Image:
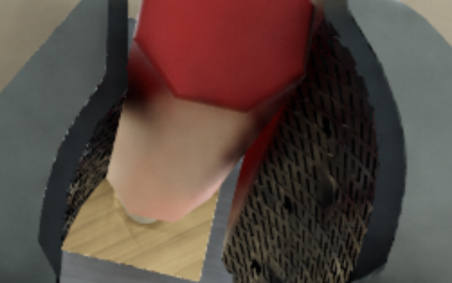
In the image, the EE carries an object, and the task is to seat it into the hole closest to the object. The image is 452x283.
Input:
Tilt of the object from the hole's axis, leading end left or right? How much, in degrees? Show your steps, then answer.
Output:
Leading end at [145, 202]
50 mm back along its center line: [166, 154]
If it were straight, that would be at [175, 212]
The difference has a component of 7.5 px left
At about 6.21 px/mm, that's 7.5 / 6.21 = 1.2 mm
Its back end leans asin(1.2 / 50) = 1° that way, so its leading end points right
Answer: 1° right
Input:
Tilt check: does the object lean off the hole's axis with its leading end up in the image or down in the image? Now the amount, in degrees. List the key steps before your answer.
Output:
Leading end at [145, 202]
50 mm back along its center line: [166, 154]
If it were straight, that would be at [175, 212]
The difference has a component of 58.1 px up in the image
At about 6.4 px/mm, that's 58.1 / 6.4 = 9.1 mm
Its back end leans asin(9.1 / 50) = 10° that way, so its leading end points down in the image
Answer: 10° down
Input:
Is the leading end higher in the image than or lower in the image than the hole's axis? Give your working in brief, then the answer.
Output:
Leading end at [145, 202], hole at [145, 192]
Gap along the axis ≈ 5.0 mm
Pushed straight in, it lands at [142, 201]
Its miss has a component of 9.2 px down in the image
Scale that way ≈ 4.94 px/mm
Offset = 9.2 / 4.94 = 1.9 mm
Answer: lower
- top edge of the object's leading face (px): [145, 181]
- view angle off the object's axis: 10°
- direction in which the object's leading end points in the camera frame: [-0.08, 0.37, 0.93]
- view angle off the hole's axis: 6°
